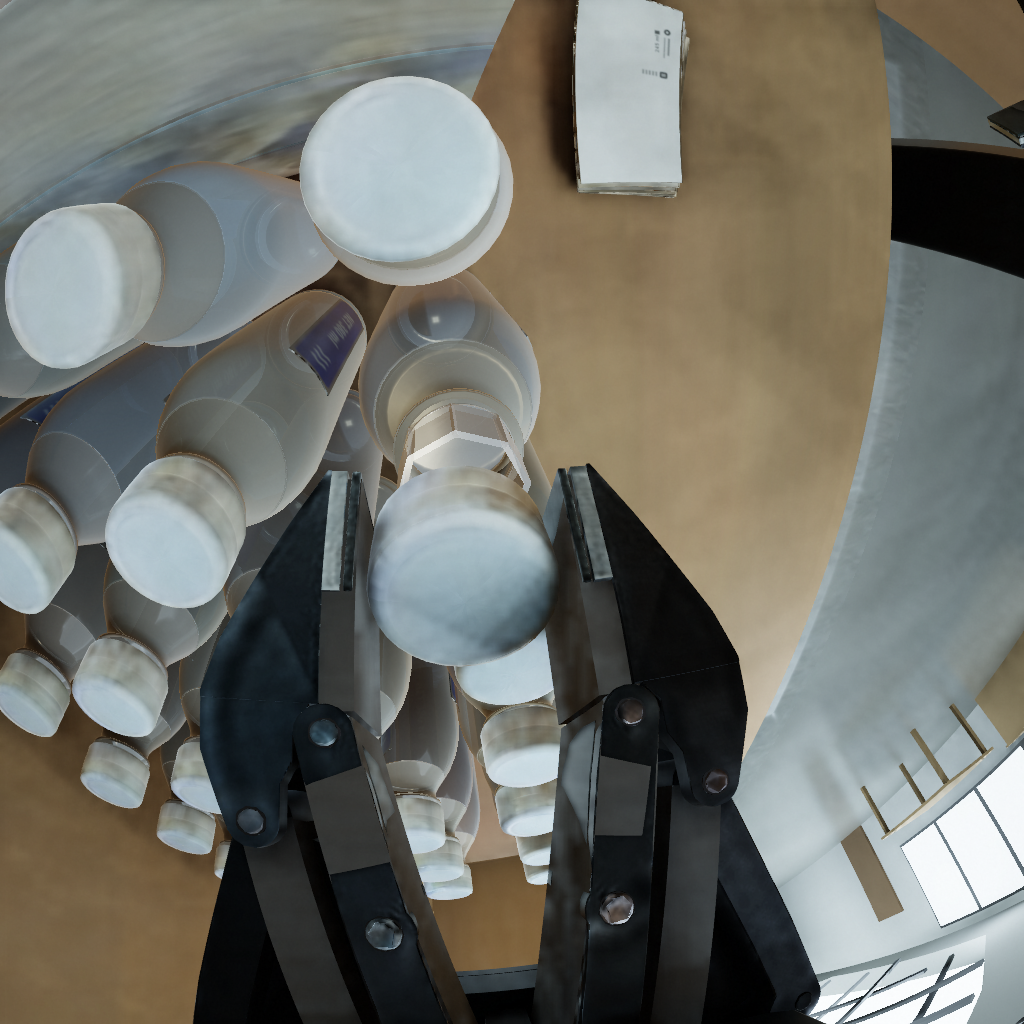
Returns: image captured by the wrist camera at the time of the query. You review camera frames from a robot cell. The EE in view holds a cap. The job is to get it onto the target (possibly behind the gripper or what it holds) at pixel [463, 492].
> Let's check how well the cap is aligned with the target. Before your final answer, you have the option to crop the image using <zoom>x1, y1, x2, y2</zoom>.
<zoom>290, 330, 610, 650</zoom>
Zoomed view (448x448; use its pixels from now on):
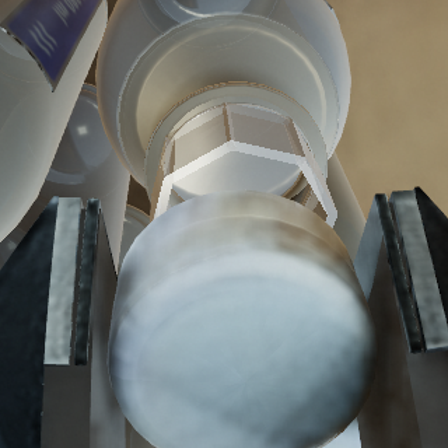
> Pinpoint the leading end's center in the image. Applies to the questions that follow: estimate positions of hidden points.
(237, 298)
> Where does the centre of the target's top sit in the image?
(243, 227)
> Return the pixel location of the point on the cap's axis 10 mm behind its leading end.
(241, 340)
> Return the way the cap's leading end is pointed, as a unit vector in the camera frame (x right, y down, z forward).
[-0.14, -0.47, 0.87]
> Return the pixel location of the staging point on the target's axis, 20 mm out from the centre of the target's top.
(256, 315)
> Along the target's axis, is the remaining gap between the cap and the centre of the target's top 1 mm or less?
no
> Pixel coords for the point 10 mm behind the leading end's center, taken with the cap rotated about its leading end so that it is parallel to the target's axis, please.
(243, 346)
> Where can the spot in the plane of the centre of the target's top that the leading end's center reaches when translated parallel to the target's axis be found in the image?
(232, 263)
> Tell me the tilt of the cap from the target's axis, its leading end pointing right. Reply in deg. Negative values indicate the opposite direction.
1
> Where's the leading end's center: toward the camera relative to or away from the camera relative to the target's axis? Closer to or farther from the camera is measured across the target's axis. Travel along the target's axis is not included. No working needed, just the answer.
away
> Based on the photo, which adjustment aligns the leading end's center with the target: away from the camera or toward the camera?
toward
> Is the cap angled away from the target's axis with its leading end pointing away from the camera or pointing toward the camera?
away
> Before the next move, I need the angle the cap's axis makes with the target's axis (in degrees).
5 deg
